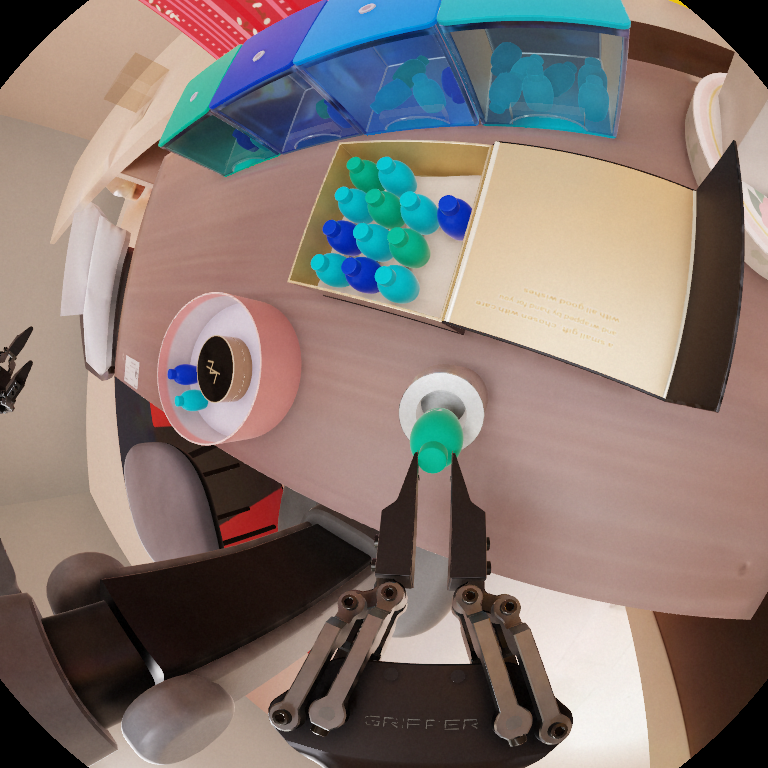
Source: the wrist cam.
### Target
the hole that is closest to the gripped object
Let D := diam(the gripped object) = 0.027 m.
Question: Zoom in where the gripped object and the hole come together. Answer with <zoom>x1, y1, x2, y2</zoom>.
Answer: <zoom>390, 370, 510, 490</zoom>
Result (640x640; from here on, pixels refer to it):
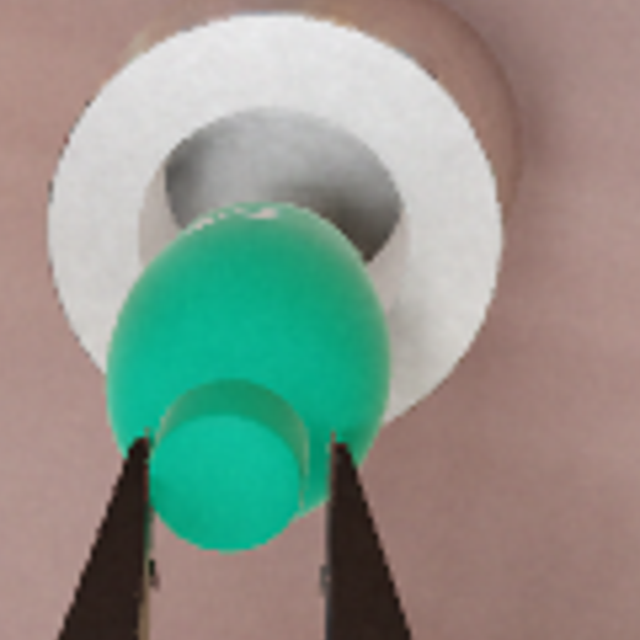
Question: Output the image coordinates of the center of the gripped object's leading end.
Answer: [262, 304]
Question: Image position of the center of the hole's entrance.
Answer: [272, 240]
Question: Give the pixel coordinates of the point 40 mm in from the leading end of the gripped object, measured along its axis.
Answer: [225, 481]
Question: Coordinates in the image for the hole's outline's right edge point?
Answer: [406, 267]
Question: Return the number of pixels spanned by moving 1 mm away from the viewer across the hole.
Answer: 9.0
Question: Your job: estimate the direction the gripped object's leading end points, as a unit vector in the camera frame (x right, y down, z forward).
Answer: [0.23, -0.25, 0.94]
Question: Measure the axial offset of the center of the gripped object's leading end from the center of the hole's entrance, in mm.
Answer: 6.5 mm
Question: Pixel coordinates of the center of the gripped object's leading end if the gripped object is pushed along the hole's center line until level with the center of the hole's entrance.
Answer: [266, 284]
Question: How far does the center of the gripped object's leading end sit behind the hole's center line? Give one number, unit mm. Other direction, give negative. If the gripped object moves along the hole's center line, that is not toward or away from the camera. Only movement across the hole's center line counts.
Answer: 4.8
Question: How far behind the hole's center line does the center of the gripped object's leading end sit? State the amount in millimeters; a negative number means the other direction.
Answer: 4.8
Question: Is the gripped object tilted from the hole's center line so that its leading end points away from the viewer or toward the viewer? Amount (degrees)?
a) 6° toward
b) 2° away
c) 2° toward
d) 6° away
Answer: c
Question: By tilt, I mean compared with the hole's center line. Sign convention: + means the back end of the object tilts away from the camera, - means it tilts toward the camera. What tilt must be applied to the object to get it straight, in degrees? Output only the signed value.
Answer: -2
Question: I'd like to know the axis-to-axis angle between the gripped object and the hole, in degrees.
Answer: 2°
